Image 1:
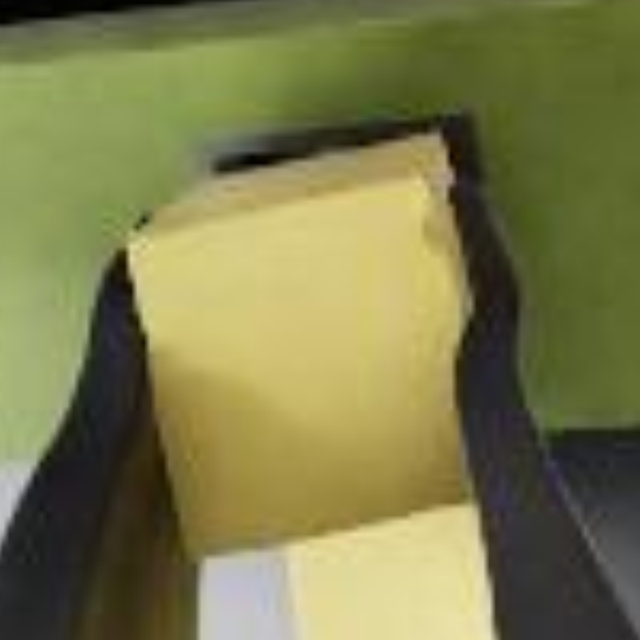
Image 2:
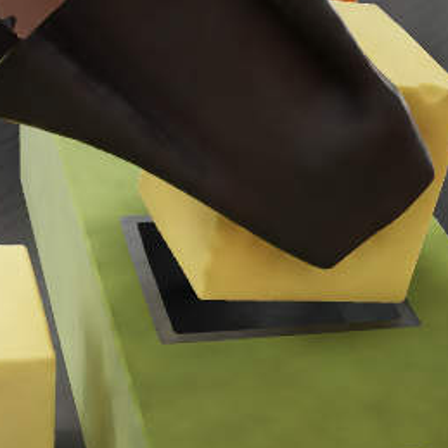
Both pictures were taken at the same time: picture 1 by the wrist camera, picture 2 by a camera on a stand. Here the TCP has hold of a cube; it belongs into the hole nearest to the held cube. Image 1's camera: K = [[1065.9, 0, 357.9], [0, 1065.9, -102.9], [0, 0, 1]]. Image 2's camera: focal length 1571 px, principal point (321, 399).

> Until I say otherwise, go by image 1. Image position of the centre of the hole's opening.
(352, 266)

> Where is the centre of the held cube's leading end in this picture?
(350, 277)

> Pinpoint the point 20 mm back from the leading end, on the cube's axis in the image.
(330, 323)

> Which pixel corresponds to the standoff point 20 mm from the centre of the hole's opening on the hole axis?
(334, 335)

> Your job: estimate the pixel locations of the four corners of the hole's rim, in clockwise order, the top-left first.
(212, 156), (464, 132), (494, 376), (245, 394)

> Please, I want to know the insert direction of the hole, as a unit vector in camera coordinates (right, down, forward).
[0.10, -0.07, 0.99]

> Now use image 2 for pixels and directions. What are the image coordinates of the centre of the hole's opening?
(263, 269)

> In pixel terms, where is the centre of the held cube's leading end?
(266, 246)

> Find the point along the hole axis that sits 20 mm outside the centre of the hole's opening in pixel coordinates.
(273, 150)

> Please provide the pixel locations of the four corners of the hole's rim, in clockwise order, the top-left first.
(134, 222), (340, 214), (403, 321), (174, 334)

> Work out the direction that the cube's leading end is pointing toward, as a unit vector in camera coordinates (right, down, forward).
[-0.24, 0.83, 0.51]

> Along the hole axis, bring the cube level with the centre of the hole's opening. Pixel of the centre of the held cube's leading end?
(264, 270)

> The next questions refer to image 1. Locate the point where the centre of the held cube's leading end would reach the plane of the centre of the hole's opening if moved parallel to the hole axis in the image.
(353, 264)

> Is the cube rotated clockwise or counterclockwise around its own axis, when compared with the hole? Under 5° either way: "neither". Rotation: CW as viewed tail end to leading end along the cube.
Counterclockwise

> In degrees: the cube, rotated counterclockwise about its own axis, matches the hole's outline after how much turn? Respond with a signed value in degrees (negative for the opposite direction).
-6

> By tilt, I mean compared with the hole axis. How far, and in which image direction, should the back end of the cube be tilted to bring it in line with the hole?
2° to the right

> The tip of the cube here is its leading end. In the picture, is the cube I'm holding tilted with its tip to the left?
No

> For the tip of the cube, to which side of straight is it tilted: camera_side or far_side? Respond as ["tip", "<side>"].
["tip", "far_side"]
